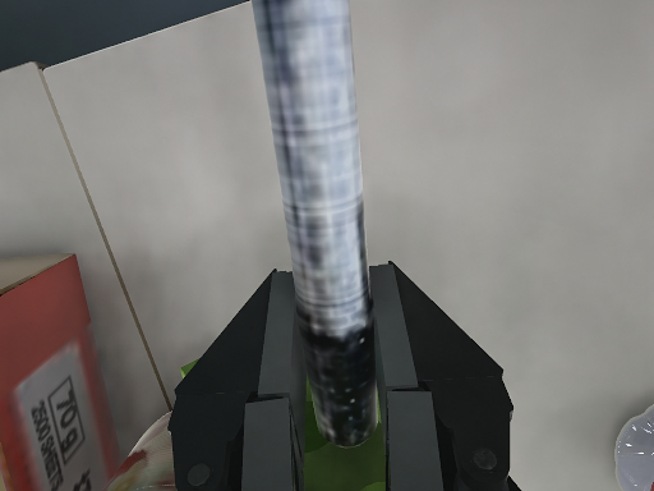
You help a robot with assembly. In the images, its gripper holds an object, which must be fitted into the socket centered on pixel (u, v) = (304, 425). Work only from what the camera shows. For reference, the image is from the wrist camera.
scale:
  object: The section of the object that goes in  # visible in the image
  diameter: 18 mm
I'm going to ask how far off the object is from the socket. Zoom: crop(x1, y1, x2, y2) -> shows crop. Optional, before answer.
crop(230, 171, 550, 491)
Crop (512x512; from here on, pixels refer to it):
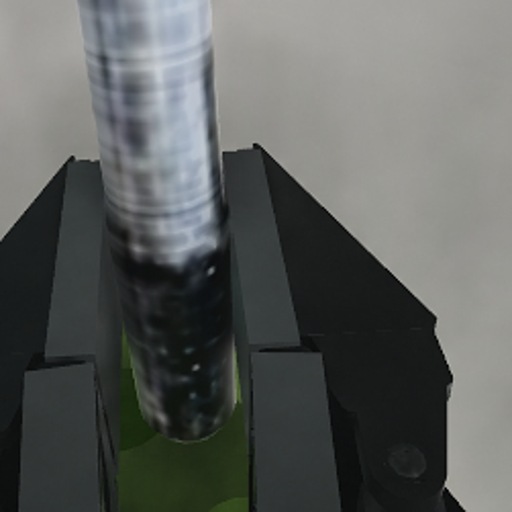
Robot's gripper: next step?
Move the object 12.2 mm left and 6.0 mm away from the camera. Then push it straight in.
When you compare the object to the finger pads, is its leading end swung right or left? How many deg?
right, 1°
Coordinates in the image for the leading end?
(188, 411)
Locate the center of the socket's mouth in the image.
(119, 407)
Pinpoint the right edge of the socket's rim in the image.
(170, 398)
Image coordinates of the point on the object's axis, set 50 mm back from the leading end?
(161, 163)
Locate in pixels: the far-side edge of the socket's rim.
(115, 368)
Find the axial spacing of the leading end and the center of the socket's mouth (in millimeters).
2.5 mm
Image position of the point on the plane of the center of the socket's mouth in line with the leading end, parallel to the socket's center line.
(190, 421)
